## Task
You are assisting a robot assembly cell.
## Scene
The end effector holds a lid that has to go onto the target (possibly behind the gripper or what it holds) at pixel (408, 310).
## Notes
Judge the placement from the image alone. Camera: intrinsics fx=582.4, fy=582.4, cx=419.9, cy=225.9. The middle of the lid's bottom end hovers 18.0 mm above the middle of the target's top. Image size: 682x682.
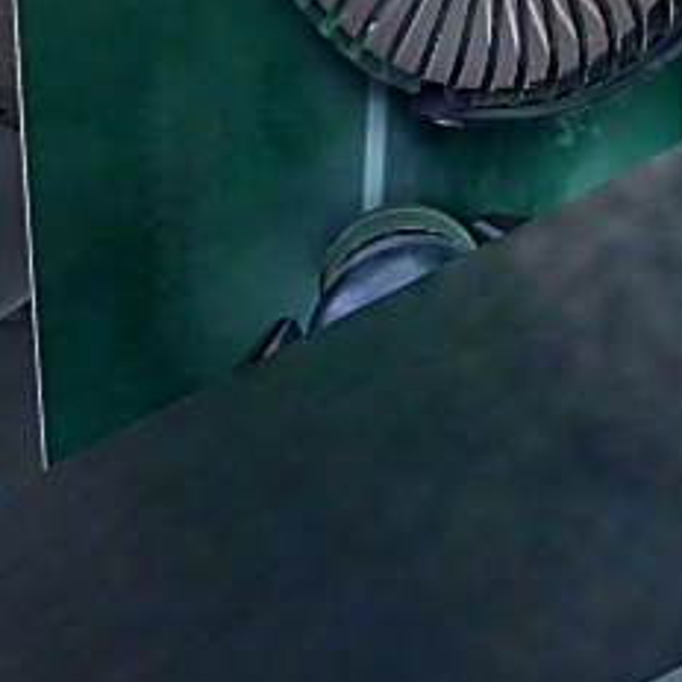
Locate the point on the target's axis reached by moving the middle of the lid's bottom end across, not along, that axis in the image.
(413, 331)

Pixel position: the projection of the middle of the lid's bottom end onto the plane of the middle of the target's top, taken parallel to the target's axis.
(411, 313)

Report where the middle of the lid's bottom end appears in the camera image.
(416, 334)
